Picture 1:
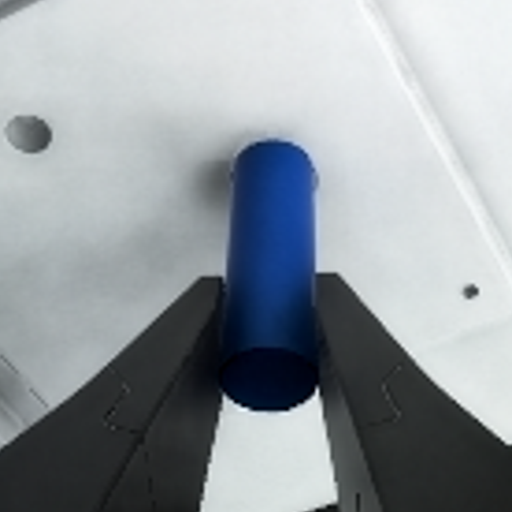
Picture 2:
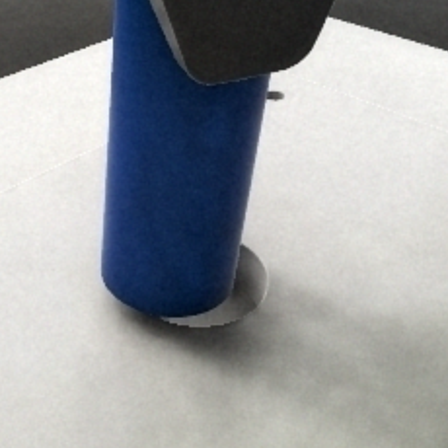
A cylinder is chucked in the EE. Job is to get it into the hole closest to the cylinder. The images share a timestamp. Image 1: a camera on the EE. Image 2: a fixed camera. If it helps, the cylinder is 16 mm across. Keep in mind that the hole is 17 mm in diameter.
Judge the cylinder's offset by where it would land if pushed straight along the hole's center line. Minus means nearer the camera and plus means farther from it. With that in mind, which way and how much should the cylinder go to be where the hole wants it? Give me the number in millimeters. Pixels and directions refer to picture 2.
+1.3 mm

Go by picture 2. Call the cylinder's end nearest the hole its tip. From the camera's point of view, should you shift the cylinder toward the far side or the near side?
The far side

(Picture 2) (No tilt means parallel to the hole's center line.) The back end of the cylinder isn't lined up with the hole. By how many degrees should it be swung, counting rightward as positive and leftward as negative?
-5.2°

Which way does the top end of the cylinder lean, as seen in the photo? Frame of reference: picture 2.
Right
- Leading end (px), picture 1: (273, 169)
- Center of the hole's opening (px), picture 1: (274, 181)
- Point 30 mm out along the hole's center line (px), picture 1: (272, 288)
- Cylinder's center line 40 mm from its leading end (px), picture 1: (269, 335)
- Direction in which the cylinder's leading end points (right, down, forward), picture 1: [0.02, -0.54, 0.84]
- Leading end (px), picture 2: (166, 273)
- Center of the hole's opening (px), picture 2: (195, 274)
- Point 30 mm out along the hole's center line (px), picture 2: (201, 45)
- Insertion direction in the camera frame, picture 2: [0.03, 0.86, 0.52]
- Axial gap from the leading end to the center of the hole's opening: 1.1 mm
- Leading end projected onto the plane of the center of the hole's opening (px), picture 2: (166, 280)
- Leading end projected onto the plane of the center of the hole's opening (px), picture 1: (273, 165)

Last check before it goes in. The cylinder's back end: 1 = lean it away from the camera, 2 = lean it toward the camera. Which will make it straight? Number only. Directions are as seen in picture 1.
2
